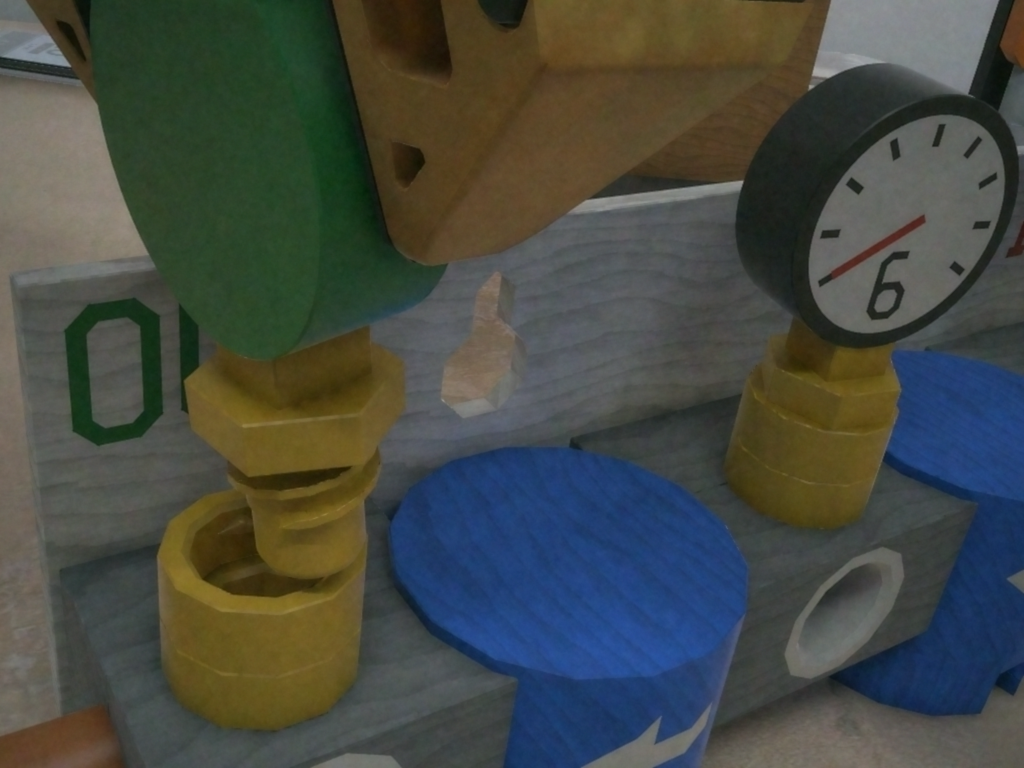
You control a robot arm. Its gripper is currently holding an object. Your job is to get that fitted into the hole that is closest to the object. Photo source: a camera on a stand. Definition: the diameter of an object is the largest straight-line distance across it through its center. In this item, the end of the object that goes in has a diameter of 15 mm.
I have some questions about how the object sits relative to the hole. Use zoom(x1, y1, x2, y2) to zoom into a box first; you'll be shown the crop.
zoom(70, 138, 700, 768)
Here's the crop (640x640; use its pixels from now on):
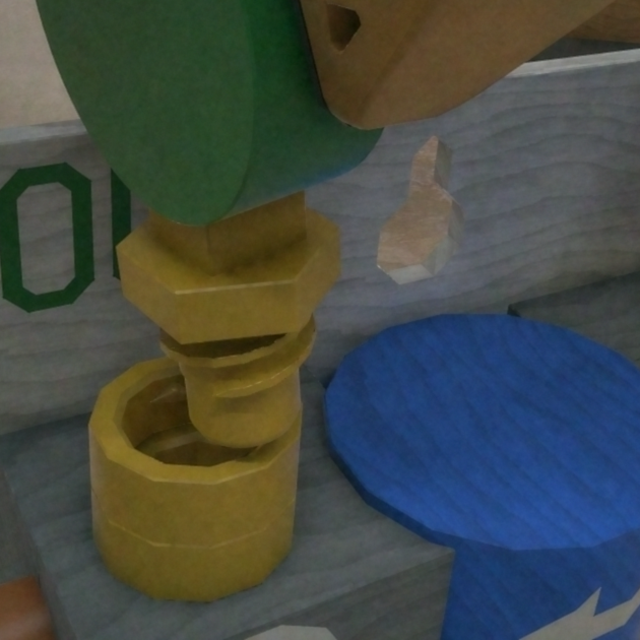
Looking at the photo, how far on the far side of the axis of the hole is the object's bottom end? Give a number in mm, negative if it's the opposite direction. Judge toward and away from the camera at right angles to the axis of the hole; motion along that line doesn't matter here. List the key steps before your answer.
Leading end at (246, 417), hole at (198, 412)
Gap along the axis ≈ 3.9 mm
Pushed straight in, it lands at (245, 439)
Its miss has a component of 27.3 px closer to the camera
Scale that way ≈ 4.58 px/mm
Offset = 27.3 / 4.58 = 6.0 mm
Final answer: -6.0
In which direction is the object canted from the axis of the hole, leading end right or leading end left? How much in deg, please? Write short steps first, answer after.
Leading end at (246, 417)
50 mm back along its center line: (215, 77)
If it were straight, that would be at (261, 78)
The difference has a component of 46.8 px left
At about 8.81 px/mm, that's 46.8 / 8.81 = 5.3 mm
Its upper end leans asin(5.3 / 50) = 6° that way, so its leading end points right
Final answer: right, 6 degrees
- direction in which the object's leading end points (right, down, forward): [-0.02, 0.86, 0.52]
